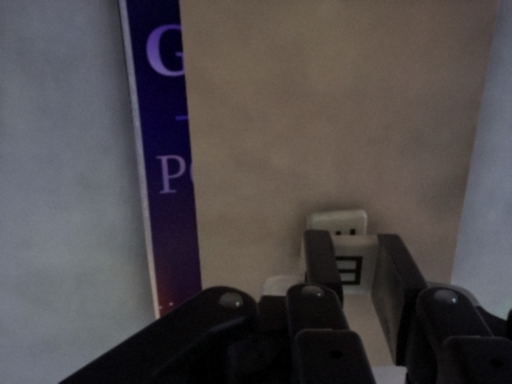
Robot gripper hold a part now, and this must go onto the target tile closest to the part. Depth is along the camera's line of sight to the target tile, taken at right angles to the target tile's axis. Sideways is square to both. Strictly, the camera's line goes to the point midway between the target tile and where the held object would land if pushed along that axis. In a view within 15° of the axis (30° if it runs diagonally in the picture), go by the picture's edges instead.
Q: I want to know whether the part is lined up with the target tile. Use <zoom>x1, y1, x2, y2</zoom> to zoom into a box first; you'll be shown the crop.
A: <zoom>300, 180, 430, 310</zoom>
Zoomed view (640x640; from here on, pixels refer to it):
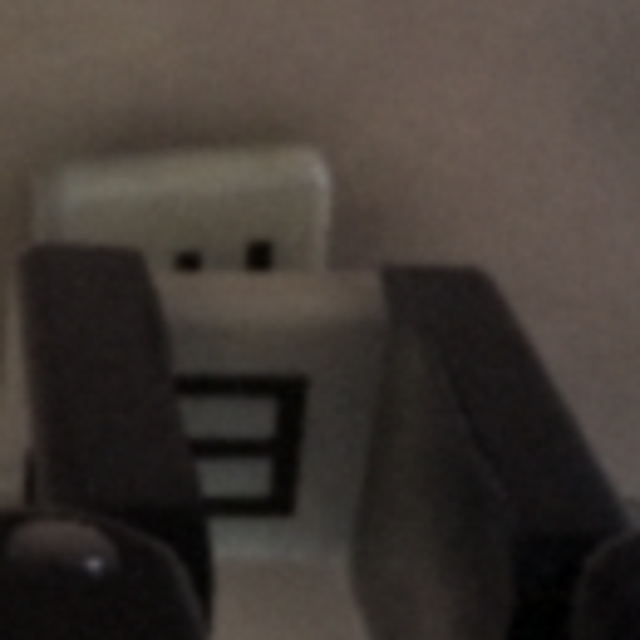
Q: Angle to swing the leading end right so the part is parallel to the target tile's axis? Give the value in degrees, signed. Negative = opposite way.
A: -9
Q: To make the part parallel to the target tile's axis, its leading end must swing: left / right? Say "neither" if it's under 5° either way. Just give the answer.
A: Left
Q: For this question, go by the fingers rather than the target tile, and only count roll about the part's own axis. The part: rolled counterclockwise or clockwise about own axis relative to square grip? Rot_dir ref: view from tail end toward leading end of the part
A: Counterclockwise
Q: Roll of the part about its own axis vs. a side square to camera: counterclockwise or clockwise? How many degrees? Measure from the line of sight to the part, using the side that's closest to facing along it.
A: Clockwise, 12°
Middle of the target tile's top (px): (185, 303)
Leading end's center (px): (226, 394)
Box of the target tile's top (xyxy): [38, 166, 337, 435]
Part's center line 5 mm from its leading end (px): (236, 444)
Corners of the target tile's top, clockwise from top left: (45, 187), (337, 166), (317, 412), (38, 435)
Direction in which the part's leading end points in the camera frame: [0.02, -0.52, 0.86]
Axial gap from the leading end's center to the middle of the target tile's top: 11.4 mm
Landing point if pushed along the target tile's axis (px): (184, 297)
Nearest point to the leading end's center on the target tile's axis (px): (228, 399)
